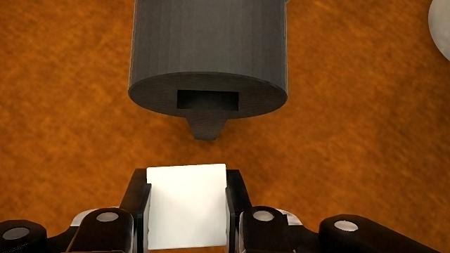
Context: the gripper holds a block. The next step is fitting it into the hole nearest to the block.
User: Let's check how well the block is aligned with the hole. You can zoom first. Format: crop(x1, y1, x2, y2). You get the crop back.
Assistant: crop(70, 10, 310, 250)
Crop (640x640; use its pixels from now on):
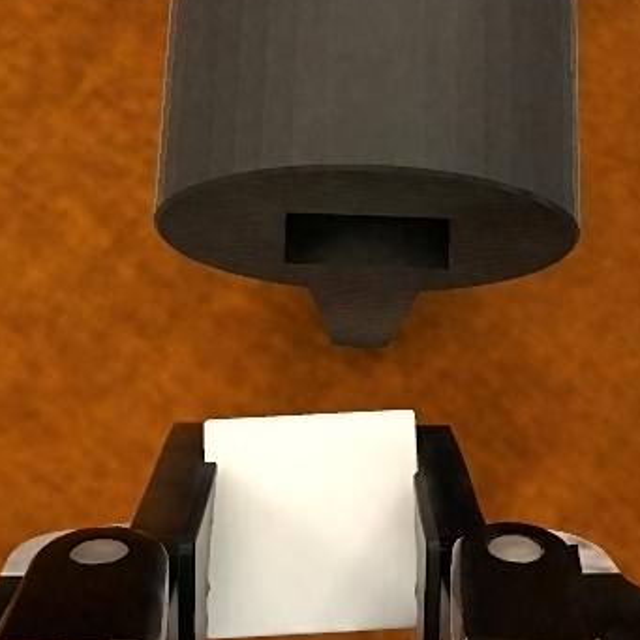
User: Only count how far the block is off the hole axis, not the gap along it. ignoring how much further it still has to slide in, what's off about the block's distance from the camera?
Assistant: it's too close
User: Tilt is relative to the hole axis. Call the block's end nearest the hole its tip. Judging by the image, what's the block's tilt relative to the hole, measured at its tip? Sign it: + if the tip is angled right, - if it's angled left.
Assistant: -4°
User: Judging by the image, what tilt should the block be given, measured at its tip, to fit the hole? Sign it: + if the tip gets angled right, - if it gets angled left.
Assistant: 4°
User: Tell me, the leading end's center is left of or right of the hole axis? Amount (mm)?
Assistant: left, 5.9 mm
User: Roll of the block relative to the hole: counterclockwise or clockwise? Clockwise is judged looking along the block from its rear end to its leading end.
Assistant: counterclockwise
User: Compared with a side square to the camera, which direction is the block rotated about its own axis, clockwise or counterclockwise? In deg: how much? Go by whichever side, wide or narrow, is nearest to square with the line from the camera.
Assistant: counterclockwise, 4°
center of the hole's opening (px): [368, 242]
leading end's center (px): [317, 425]
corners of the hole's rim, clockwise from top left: [273, 211], [466, 219], [448, 269], [283, 263]
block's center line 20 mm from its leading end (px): [323, 589]
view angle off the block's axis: 83°
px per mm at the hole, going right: 7.1
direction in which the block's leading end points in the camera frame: [-0.05, -0.98, 0.22]
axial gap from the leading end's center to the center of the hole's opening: 27.0 mm
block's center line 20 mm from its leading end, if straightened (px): [311, 589]
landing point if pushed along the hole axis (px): [325, 221]
